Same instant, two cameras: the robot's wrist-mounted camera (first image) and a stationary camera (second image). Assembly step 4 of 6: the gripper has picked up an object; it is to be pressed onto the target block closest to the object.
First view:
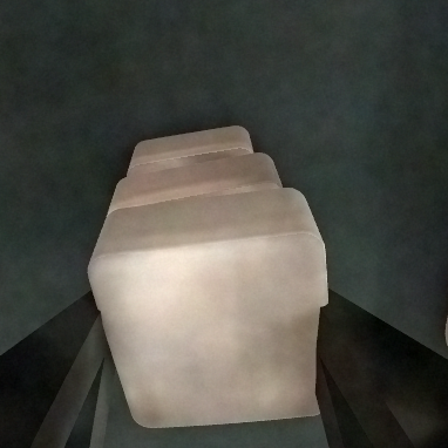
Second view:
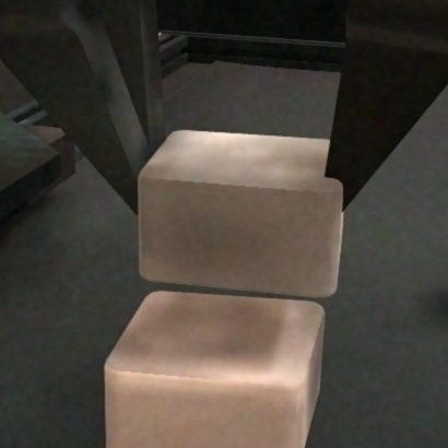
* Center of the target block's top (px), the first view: [202, 272]
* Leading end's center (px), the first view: [216, 286]
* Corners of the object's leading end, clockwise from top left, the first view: [101, 209], [304, 181], [317, 350], [142, 373]
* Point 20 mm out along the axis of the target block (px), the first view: [203, 321]
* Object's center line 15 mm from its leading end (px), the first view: [218, 326]
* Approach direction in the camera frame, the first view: [-0.03, -0.42, 0.91]
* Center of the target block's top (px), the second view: [222, 329]
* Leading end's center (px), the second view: [244, 255]
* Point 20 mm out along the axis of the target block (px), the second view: [224, 242]
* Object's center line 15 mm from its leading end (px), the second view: [246, 187]
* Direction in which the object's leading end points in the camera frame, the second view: [-0.03, 0.95, 0.31]
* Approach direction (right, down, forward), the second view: [-0.03, 0.94, 0.34]
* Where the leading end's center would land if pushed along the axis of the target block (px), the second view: [241, 321]
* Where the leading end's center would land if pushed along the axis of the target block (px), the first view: [214, 251]

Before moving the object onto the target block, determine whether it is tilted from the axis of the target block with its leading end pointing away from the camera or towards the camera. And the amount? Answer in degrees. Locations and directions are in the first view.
1.6° away

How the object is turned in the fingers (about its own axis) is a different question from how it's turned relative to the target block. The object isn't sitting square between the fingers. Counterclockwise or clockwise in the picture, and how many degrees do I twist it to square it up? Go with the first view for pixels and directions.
Clockwise, 6.9°

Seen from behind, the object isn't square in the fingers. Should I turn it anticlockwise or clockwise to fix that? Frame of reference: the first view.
clockwise

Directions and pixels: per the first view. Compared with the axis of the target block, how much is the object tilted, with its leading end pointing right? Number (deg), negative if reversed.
0.6

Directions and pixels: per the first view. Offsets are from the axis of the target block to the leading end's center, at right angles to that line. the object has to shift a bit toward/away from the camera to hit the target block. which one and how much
away, 5 mm

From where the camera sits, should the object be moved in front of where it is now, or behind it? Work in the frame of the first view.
behind
